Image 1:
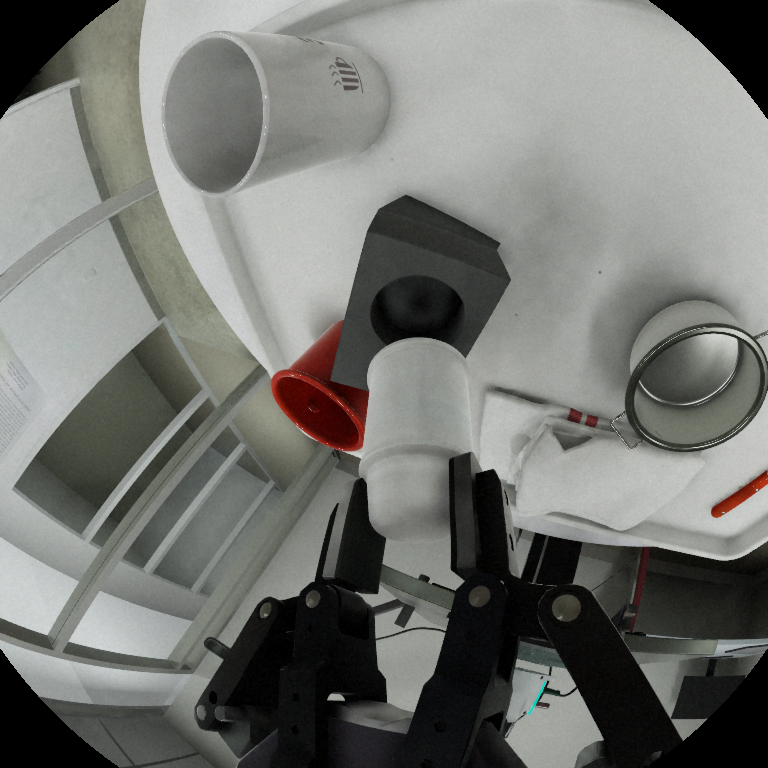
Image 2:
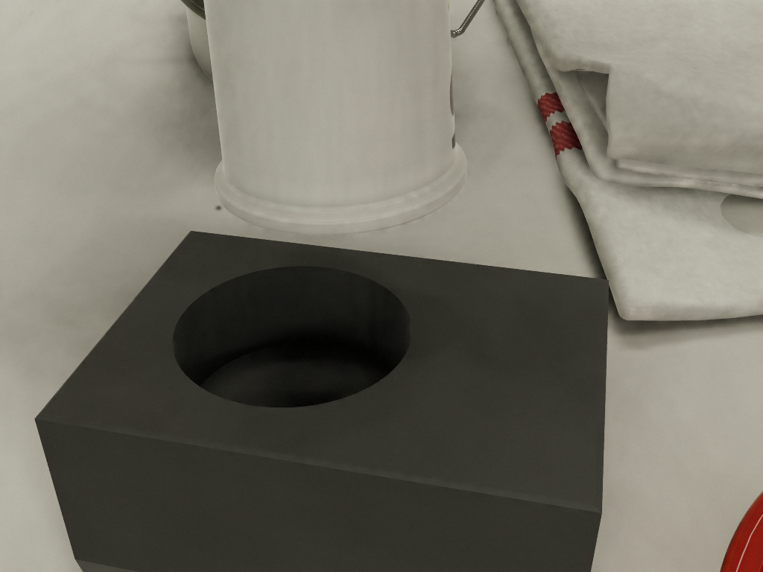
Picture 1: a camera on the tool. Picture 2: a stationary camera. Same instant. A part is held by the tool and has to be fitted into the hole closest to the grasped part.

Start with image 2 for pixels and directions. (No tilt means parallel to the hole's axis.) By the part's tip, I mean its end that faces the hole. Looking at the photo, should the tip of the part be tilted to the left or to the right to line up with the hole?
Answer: To the left.

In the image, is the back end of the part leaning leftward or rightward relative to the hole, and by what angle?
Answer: Leftward, 3°

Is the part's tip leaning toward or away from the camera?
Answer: It's leaning toward the camera.

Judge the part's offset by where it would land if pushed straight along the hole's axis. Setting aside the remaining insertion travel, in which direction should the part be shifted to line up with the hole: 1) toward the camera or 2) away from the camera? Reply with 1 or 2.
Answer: 1

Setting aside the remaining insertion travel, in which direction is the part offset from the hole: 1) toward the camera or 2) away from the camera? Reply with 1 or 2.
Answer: 2

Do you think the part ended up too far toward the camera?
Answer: No

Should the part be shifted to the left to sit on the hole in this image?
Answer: Yes
